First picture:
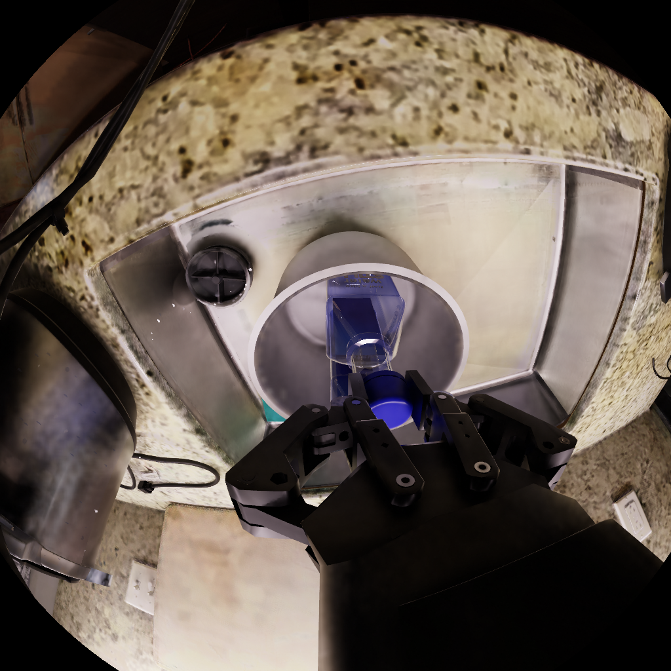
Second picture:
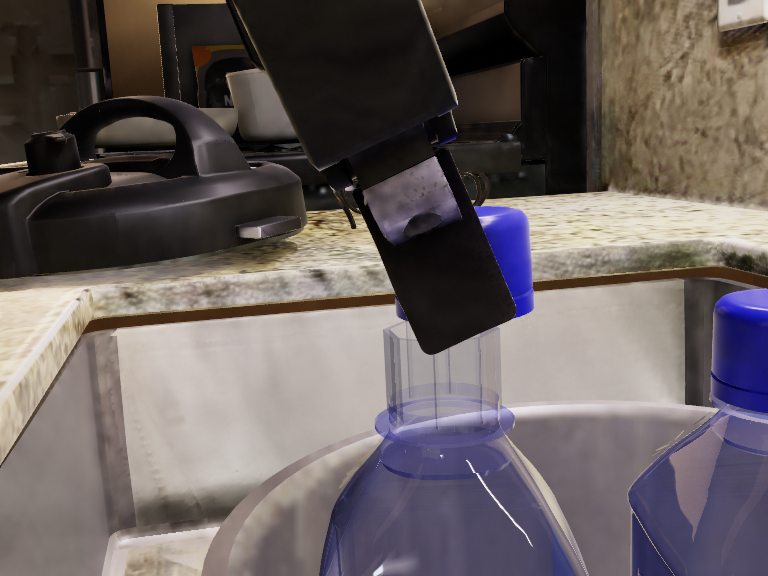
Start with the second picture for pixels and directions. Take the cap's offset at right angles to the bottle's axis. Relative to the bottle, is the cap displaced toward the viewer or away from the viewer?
Away from the viewer
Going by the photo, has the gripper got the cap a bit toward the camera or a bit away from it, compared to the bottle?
A bit away from the camera, 6.1 mm.
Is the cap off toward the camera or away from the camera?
away from the camera
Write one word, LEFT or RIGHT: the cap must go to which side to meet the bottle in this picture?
LEFT
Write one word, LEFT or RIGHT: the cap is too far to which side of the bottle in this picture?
RIGHT
